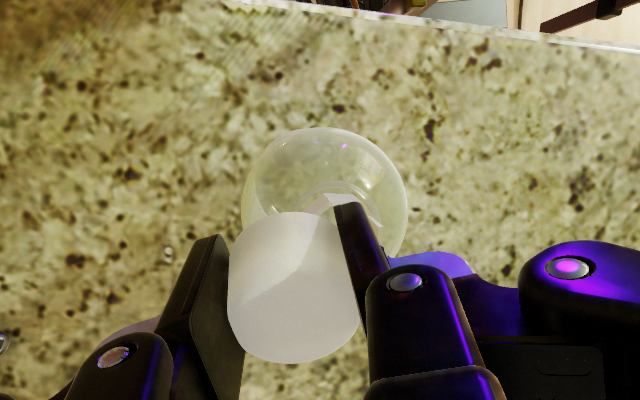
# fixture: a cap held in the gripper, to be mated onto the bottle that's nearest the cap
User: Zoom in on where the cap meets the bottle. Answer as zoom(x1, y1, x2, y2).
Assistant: zoom(140, 90, 430, 380)
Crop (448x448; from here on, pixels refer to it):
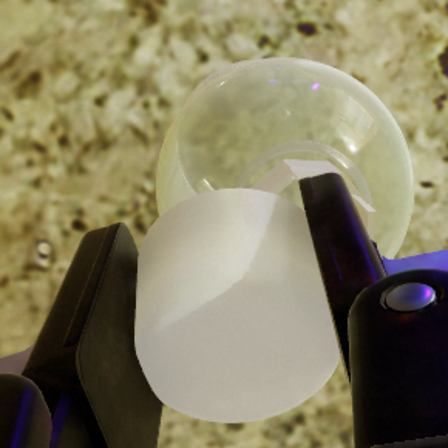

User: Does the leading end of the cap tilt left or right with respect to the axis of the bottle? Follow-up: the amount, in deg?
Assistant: 1 degree left

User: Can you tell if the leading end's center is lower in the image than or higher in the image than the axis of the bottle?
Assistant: lower

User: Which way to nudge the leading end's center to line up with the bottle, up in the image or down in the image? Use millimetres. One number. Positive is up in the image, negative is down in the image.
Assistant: +1

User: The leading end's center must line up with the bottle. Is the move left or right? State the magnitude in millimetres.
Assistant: 14 mm right

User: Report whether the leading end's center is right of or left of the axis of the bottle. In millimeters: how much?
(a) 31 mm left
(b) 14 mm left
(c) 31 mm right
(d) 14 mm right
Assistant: b

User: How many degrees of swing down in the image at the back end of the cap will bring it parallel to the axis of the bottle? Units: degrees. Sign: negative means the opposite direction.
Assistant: -26

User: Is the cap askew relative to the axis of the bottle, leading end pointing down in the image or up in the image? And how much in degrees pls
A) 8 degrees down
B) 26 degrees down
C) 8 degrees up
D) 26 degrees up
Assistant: D

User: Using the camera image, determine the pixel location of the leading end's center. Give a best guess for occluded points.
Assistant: (232, 262)

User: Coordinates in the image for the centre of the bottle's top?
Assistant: (313, 233)

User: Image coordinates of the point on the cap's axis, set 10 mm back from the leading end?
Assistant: (236, 311)

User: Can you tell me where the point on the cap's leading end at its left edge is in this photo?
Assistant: (137, 266)

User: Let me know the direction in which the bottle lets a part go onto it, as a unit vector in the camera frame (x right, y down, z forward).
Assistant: [-0.10, -0.14, 0.99]

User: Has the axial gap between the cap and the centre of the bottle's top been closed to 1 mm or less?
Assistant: no

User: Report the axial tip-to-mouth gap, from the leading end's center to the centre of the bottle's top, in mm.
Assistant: 14

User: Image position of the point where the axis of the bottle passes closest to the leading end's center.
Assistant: (327, 254)

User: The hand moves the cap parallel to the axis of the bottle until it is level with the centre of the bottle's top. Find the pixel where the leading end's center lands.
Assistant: (229, 240)
